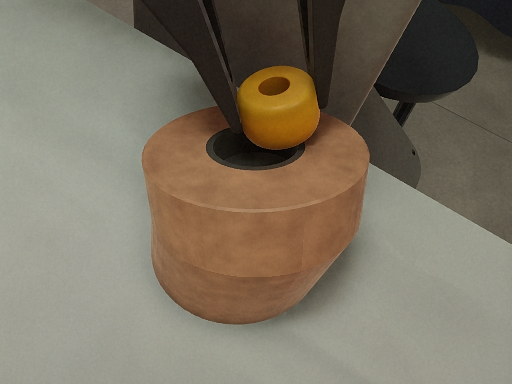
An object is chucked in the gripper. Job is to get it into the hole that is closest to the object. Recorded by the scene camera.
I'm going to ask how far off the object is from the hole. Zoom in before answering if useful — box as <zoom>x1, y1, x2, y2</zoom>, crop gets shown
<zoom>170, 30, 390, 250</zoom>
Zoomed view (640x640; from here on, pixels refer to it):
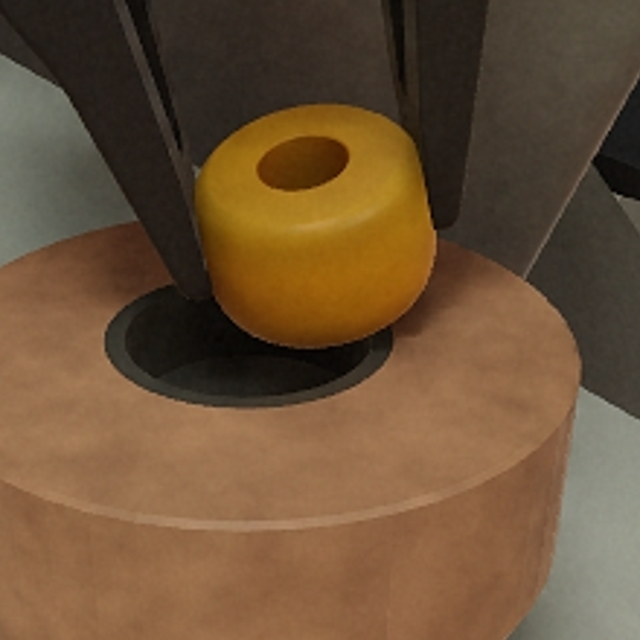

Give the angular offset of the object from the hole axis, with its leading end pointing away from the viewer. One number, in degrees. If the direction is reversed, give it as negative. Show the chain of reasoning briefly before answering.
If it were straight, the object would be seen about 64° from end-on
It's seen about 50° from end-on
Its tail end leans 64 - 50 = 14° toward the viewer, so its leading end points away from the viewer
So: 14

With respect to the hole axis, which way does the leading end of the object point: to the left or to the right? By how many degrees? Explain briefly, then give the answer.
Leading end at (326, 284)
10 mm back along its center line: (313, 220)
If it were straight, that would be at (328, 208)
The difference has a component of 14.5 px to the left
At about 8.34 px/mm, that's 14.5 / 8.34 = 1.7 mm
Its tail end leans asin(1.7 / 10) = 10° that way, so its leading end points to the right
So: 10° right

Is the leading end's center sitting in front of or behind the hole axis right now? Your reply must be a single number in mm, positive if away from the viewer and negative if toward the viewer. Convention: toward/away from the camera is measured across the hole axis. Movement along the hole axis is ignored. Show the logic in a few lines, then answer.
Leading end at (326, 284), hole at (248, 334)
Gap along the axis ≈ 3.4 mm
Pushed straight in, it lands at (325, 308)
Its miss has a component of 26.6 px away from the viewer
Scale that way ≈ 3.7 px/mm
Offset = 26.6 / 3.7 = 7.2 mm
So: 7.2
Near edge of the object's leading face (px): (332, 354)
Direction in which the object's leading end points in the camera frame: [0.19, 0.66, 0.73]
